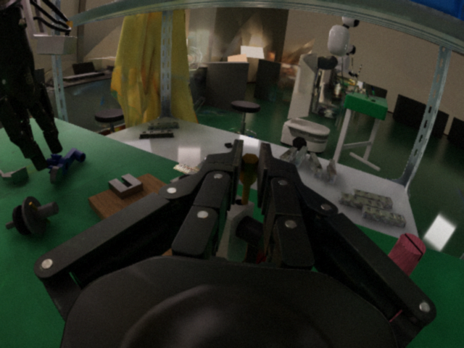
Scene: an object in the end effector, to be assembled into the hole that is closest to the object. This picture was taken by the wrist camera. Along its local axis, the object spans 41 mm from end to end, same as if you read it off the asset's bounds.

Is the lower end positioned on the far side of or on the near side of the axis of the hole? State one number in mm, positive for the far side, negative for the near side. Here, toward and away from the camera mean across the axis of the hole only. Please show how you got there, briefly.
Lower end at x=244, y=203, hole at x=240, y=202
Gap along the axis ≈ 0.9 mm
Pushed straight in, it lands at x=244, y=204
Its miss has a component of 1.3 px to the near side
Scale that way ≈ 0.78 px/mm
Offset = 1.3 / 0.78 = 1.7 mm
Final answer: -1.7
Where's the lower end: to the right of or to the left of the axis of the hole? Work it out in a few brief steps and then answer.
Lower end at x=244, y=203, hole at x=240, y=202
Gap along the axis ≈ 0.9 mm
Pushed straight in, it lands at x=244, y=204
Its miss has a component of 4.5 px right
Scale that way ≈ 1.37 px/mm
Offset = 4.5 / 1.37 = 3.3 mm
Final answer: Right
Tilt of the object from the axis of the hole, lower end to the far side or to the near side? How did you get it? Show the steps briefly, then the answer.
If it were straight, the object would be seen about 56° from end-on
It's seen about 42° from end-on
Its back end leans 56 - 42 = 14° to the near side, so its lower end points to the far side
Final answer: Far side
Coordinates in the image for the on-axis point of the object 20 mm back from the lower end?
x=247, y=183
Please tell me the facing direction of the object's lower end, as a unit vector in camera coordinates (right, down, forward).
[-0.05, 0.75, 0.66]
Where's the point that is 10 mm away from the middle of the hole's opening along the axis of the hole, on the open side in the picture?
x=241, y=190
